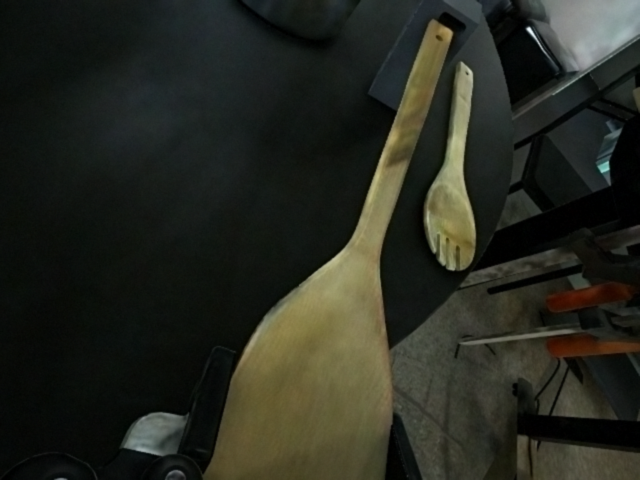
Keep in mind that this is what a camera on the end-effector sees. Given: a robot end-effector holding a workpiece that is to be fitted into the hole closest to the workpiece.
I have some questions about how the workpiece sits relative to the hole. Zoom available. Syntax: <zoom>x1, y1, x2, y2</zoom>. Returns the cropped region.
<zoom>390, 0, 490, 100</zoom>
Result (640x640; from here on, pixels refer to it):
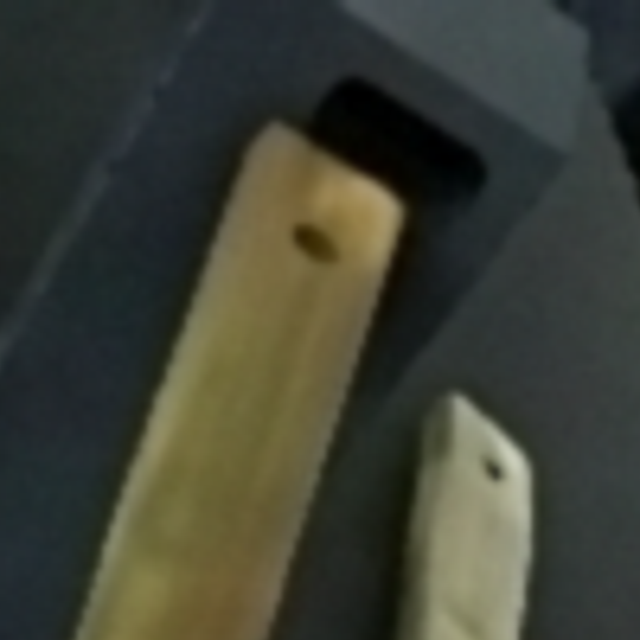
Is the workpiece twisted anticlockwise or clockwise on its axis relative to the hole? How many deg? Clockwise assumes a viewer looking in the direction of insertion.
Anticlockwise, 0.5°
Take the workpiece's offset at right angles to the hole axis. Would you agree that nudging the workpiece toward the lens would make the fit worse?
No
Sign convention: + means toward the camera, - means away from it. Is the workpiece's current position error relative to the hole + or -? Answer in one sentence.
The error is -.
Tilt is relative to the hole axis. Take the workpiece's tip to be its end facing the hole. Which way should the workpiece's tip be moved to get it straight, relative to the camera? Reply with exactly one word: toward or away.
away
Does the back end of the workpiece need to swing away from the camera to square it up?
No
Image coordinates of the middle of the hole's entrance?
x=393, y=158
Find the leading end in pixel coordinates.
x=325, y=183
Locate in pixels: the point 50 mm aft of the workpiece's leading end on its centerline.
x=243, y=424
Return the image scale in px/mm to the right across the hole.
9.3
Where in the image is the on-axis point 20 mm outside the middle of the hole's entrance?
x=373, y=236
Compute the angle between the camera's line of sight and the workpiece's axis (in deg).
24.5°
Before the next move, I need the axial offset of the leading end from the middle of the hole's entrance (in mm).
3.9 mm
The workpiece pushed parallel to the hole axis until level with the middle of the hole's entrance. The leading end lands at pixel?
x=329, y=168
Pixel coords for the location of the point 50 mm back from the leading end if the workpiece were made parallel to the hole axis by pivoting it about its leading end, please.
x=262, y=395
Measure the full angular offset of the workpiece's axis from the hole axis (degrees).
3.7°
